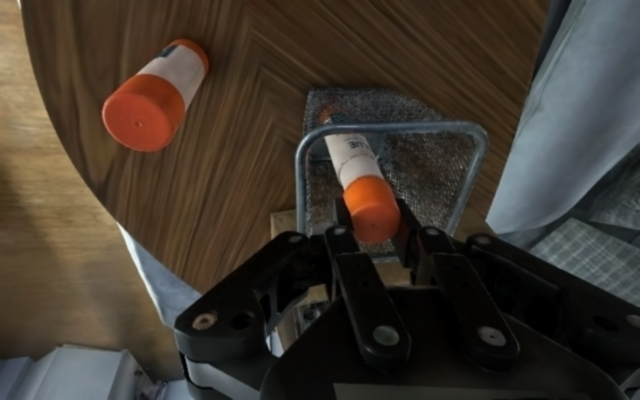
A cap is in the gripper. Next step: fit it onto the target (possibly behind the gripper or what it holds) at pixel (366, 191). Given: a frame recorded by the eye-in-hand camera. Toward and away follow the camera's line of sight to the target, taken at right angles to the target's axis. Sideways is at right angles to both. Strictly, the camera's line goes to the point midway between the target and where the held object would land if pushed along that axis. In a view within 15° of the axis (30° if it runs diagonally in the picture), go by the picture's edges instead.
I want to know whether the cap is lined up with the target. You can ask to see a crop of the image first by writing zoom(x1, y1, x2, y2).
zoom(320, 140, 420, 240)
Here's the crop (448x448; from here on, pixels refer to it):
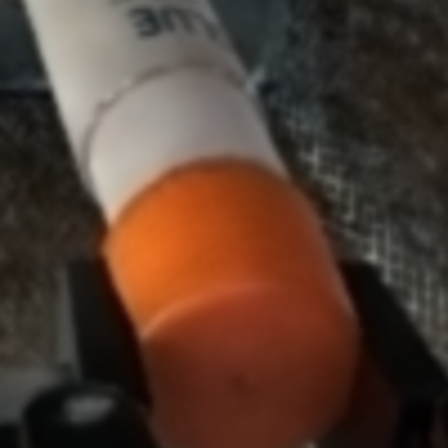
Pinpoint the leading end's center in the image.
(211, 255)
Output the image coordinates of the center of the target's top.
(210, 232)
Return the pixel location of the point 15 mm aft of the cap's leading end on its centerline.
(231, 328)
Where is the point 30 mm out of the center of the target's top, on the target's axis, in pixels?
(281, 395)
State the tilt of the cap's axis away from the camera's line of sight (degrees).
37
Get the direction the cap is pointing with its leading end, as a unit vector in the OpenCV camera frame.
[-0.02, -0.58, 0.81]
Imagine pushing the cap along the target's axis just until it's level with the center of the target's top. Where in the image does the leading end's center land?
(203, 236)
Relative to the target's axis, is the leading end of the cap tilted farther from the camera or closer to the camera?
farther
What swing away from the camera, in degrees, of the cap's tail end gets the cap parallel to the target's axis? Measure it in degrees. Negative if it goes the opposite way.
6
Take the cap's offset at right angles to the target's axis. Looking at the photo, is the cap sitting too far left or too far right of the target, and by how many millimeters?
Too far left, 1 mm
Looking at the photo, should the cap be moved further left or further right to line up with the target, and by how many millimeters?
Further right, 1 mm
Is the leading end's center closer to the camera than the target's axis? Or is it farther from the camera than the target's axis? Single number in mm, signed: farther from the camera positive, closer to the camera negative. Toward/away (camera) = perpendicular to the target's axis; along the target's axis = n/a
0
